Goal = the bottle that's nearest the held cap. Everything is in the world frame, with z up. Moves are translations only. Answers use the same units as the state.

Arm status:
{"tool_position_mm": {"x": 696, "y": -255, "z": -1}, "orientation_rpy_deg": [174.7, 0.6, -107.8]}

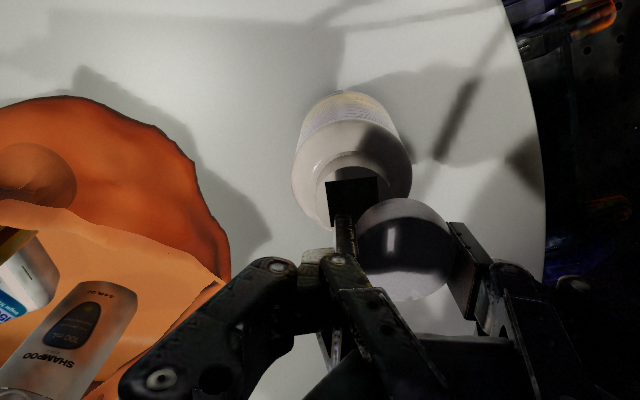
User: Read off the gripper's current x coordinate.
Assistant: 696 mm
